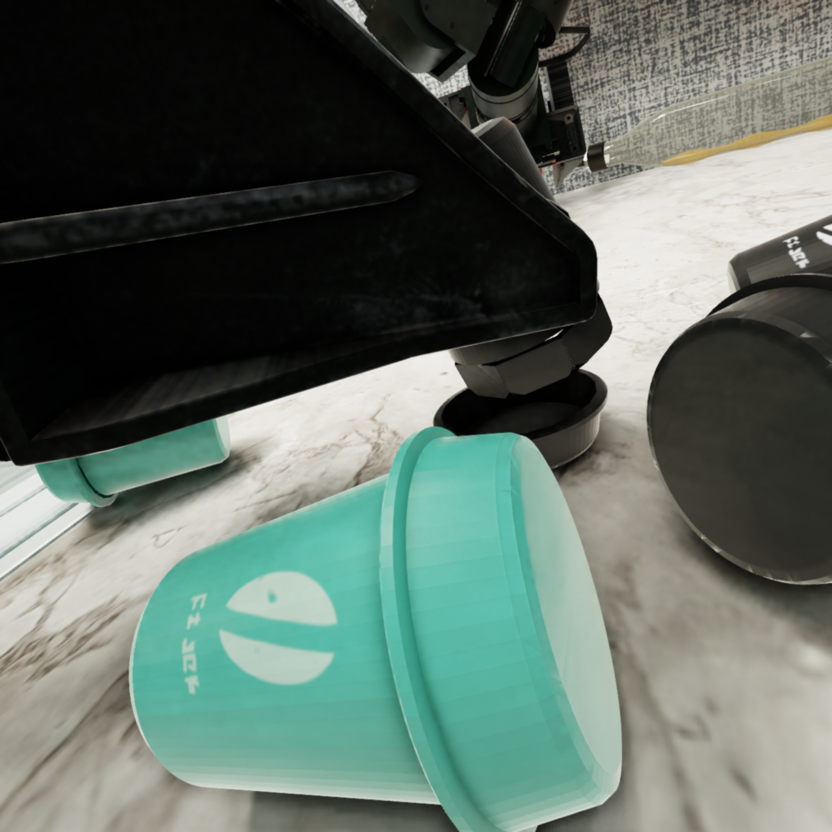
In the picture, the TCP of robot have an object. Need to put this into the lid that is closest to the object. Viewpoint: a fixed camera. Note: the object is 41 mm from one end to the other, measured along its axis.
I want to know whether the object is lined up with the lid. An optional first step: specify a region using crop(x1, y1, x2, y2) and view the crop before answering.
crop(400, 220, 770, 590)
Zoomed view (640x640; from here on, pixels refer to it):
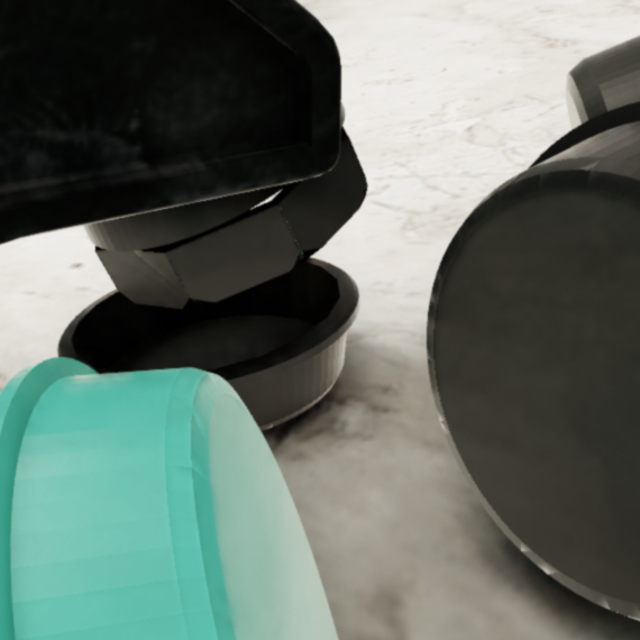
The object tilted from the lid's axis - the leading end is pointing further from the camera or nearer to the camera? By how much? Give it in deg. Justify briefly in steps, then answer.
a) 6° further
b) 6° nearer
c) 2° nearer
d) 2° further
If it were straight, the object would be seen about 71° from end-on
It's seen about 65° from end-on
Its tail end leans 71 - 65 = 6° nearer to the camera, so its leading end points further from the camera
Final answer: a
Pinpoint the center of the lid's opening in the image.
(200, 310)
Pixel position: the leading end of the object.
(239, 227)
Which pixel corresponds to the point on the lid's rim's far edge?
(194, 264)
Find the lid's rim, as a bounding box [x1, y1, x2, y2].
[72, 257, 340, 375]
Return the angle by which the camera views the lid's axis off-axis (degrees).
67
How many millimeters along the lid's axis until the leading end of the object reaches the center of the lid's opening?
9.7 mm
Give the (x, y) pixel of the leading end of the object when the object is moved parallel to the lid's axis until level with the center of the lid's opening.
(254, 303)
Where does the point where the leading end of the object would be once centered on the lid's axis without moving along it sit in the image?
(184, 237)
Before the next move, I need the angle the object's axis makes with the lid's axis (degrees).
15
